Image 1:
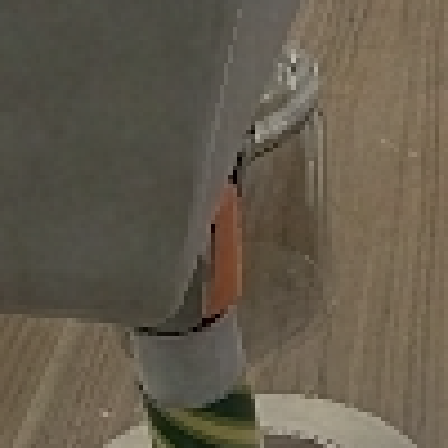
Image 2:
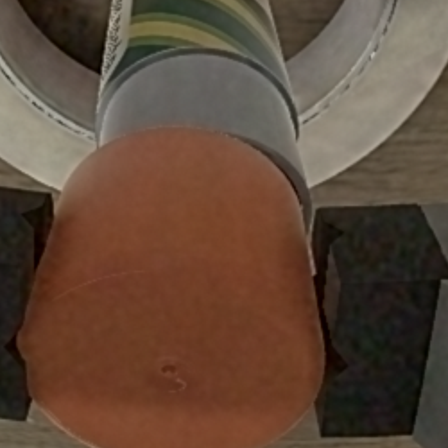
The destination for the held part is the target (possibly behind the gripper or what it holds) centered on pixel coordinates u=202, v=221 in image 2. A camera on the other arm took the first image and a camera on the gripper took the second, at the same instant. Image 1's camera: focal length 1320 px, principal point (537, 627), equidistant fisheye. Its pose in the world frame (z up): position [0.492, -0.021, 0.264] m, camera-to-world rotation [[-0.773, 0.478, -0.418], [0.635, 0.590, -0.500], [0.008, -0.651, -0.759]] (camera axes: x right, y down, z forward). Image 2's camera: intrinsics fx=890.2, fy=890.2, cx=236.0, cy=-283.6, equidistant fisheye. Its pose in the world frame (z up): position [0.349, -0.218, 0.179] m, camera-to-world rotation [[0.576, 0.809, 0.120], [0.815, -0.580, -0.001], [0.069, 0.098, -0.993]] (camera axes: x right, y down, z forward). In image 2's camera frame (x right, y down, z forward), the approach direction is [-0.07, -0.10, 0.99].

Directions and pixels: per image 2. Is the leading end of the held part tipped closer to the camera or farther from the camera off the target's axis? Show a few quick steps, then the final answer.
Leading end at (179, 230)
20 mm back along its center line: (171, 345)
If it were straight, that would be at (182, 360)
The difference has a component of 14.2 px closer to the camera
At about 7.18 px/mm, that's 14.2 / 7.18 = 2.0 mm
Its back end leans asin(2.0 / 20) = 6° that way, so its leading end points farther from the camera
Answer: Farther
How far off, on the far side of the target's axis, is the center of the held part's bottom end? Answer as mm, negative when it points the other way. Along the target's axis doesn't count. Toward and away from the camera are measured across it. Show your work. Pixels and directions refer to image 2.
Image 2: leading end at (179, 230), target at (202, 221)
Image 1: leading end at (182, 290), target at (179, 306)
Let g be the gap along the axis, d the offset away from image 2's camera, and s the offset to the right in image 2
s ≈ -2.6 mm
In image 2 it looks 0.9 mm out along the axis: 0.62 g + 0.79 d + 0.02 s = 0.9
In image 1 it looks 1.4 mm across the axis (right is positive): -0.97 d - 0.24 s = 1.4
Solving: g = 2.6 mm, d = -0.8 mm
Answer: -0.8
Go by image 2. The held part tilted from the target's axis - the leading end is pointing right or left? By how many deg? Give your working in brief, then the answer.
Leading end at (179, 230)
20 mm back along its center line: (171, 345)
If it were straight, that would be at (182, 360)
The difference has a component of 10.5 px left
At about 11.35 px/mm, that's 10.5 / 11.35 = 0.9 mm
Its back end leans asin(0.9 / 20) = 3° that way, so its leading end points right
Answer: Right, 3 deg
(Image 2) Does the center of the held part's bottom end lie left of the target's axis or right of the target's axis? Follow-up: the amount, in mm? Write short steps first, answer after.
Leading end at (179, 230), target at (202, 221)
Gap along the axis ≈ 2.5 mm
Pushed straight on, it lands at (178, 217)
Its miss has a component of 23.7 px left
Scale that way ≈ 9.11 px/mm
Offset = 23.7 / 9.11 = 2.6 mm
Answer: Left, 2.6 mm
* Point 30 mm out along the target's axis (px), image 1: (156, 191)
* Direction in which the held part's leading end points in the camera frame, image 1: [-0.10, 0.69, 0.72]
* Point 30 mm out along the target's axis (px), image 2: (216, 424)
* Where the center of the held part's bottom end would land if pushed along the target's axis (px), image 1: (183, 299)
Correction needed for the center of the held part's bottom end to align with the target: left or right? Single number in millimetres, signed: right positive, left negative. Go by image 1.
-1.4
